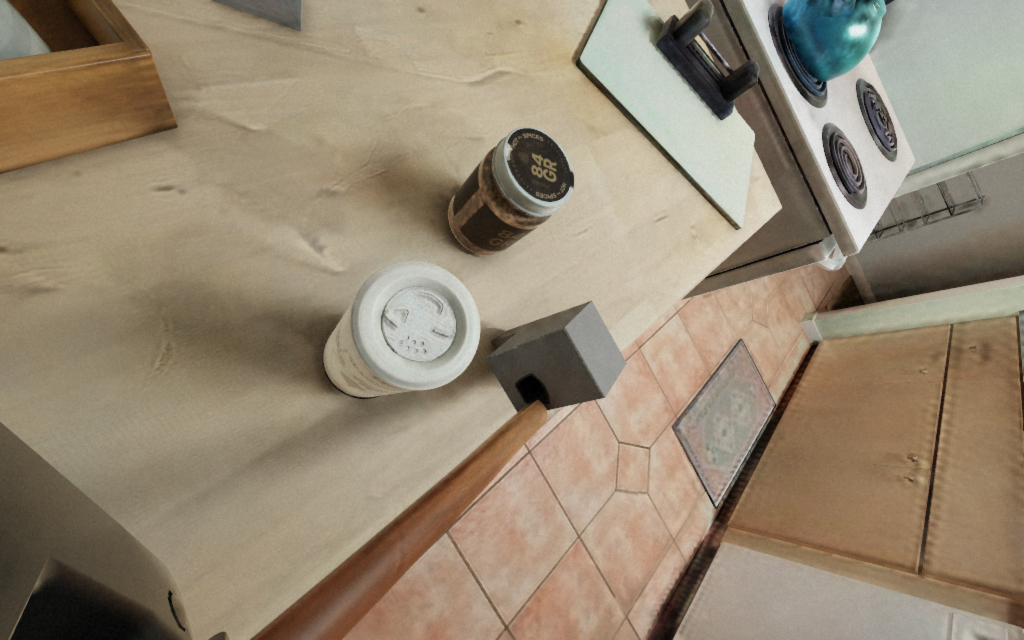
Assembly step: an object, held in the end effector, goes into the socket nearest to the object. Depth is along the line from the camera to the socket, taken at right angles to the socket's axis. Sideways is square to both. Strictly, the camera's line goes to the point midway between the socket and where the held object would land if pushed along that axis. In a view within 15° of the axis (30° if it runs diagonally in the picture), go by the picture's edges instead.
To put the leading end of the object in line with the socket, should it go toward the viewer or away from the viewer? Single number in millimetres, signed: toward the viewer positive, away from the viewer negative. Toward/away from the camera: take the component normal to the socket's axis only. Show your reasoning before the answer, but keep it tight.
Leading end at x=536, y=410, socket at x=532, y=390
Gap along the axis ≈ 2.9 mm
Pushed straight in, it lands at x=539, y=408
Its miss has a component of 8.1 px away from the viewer
Scale that way ≈ 1.19 px/mm
Offset = 8.1 / 1.19 = 6.8 mm
=> 6.8

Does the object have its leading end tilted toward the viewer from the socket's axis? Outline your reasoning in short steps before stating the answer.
If it were straight, the object would be seen about 49° from end-on
It's seen about 37° from end-on
Its rear end leans 49 - 37 = 12° toward the viewer, so its leading end points away from the viewer
=> no

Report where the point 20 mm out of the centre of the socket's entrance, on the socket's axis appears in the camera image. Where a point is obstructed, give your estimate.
x=513, y=411

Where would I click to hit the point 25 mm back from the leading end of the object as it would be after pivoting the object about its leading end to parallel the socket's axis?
x=513, y=439
